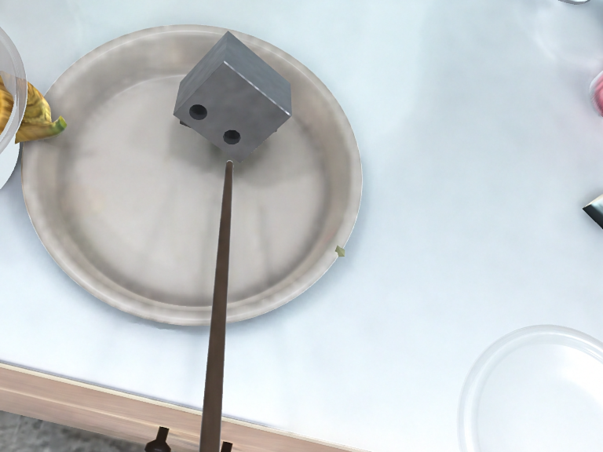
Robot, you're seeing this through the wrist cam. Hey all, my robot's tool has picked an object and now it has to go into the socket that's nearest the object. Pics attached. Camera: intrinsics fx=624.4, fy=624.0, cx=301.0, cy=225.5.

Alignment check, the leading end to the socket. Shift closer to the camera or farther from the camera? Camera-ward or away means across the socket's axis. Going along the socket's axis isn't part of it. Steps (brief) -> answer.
Leading end at [229, 162], socket at [231, 137]
Gap along the axis ≈ 20.7 mm
Pushed straight in, it lands at [231, 140]
Its miss has a component of 2.8 px farther from the camera
Scale that way ≈ 1.53 px/mm
Offset = 2.8 / 1.53 = 1.8 mm
So: closer
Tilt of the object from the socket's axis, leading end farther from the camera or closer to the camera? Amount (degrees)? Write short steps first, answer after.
If it were straight, the object would be seen about 36° from end-on
It's seen about 39° from end-on
Its tail end leans 39 - 36 = 3° farther from the camera, so its leading end points closer to the camera
So: 3 deg closer
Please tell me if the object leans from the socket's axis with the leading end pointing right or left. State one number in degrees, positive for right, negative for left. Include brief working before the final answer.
Leading end at [229, 162]
50 mm back along its center line: [224, 230]
If it were straight, that would be at [224, 226]
The difference has a component of 1.0 px right
At about 2.17 px/mm, that's 1.0 / 2.17 = 0.5 mm
Its tail end leans asin(0.5 / 50) = 1° that way, so its leading end points left
So: -1
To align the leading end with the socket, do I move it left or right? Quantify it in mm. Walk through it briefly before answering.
Leading end at [229, 162], socket at [231, 137]
Gap along the axis ≈ 20.7 mm
Pushed straight in, it lands at [231, 140]
Its miss has a component of 0.0 px left
Scale that way ≈ 1.84 px/mm
Offset = 0.0 / 1.84 = 0.0 mm
So: 0.0 mm
